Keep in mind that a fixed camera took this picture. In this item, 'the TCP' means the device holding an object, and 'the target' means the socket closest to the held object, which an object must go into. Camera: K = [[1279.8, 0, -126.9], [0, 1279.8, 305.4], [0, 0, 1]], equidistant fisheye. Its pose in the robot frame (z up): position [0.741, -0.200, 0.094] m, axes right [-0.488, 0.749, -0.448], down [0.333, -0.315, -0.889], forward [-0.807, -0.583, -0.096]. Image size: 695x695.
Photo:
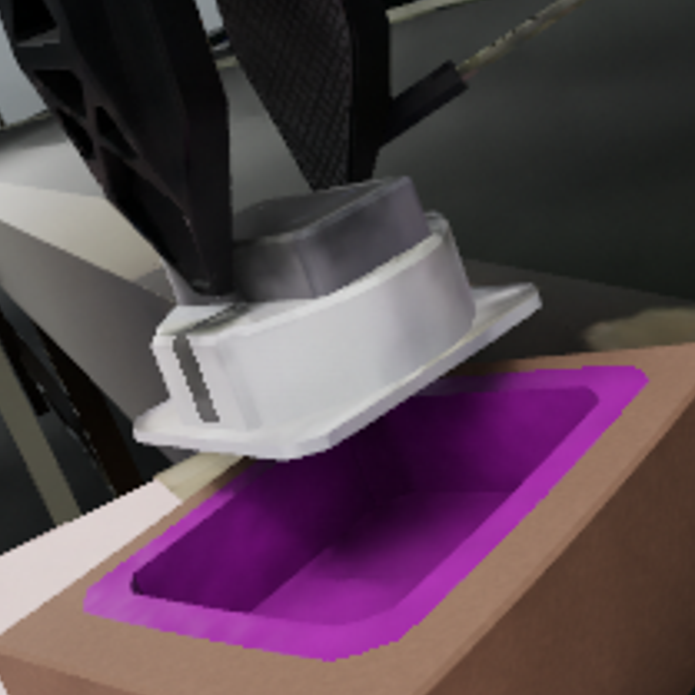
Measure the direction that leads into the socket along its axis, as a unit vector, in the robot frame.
[0.00, 0.00, -1.00]
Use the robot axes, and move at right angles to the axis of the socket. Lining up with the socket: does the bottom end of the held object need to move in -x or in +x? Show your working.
Move right ≈ -2.9 mm, along [-0.32, 0.95, 0.00]
Move away from the camera ≈ -28.5 mm, along [-0.95, -0.32, 0.00]
x: -2.9 × -0.32 + -28.5 × -0.95 = 28.0 mm
=> +x
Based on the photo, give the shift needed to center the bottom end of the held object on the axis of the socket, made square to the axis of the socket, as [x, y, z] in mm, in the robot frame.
[28.0, 6.3, 0.0]
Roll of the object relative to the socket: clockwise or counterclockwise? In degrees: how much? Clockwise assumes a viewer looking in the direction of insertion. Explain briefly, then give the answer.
Across its lower end, its midline runs from (206,460) to (452,307)
Matched to the socket, that would run from (217,461) to (439,308)
So it's rolled about 6° clockwise
=> clockwise, 6 degrees
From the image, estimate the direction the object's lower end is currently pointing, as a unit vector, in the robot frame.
[0.03, -0.05, -1.00]
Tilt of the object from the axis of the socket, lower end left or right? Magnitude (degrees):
left, 3 degrees
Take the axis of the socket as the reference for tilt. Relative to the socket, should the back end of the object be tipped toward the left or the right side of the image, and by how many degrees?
Toward the left side, 3 degrees
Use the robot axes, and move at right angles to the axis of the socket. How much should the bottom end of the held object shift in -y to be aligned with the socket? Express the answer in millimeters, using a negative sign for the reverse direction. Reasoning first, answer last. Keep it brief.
Move right ≈ -2.9 mm, along [-0.32, 0.95, 0.00]
Move away from the camera ≈ -28.5 mm, along [-0.95, -0.32, 0.00]
y: -2.9 × 0.95 + -28.5 × -0.32 = 6.4 mm
=> -6.4
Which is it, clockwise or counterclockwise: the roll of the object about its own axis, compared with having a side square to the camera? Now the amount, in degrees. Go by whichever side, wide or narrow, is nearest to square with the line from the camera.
counterclockwise, 35 degrees
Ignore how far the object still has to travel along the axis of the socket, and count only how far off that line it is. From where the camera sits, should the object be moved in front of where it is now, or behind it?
in front
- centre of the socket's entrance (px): (362,493)
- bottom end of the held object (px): (338,379)
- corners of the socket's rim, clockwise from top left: (108,590), (356,399), (617,383), (367,633)
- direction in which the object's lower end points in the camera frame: [0.40, 0.91, 0.10]
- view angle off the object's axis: 74 degrees
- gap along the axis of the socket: 6.3 mm
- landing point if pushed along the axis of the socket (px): (354,417)
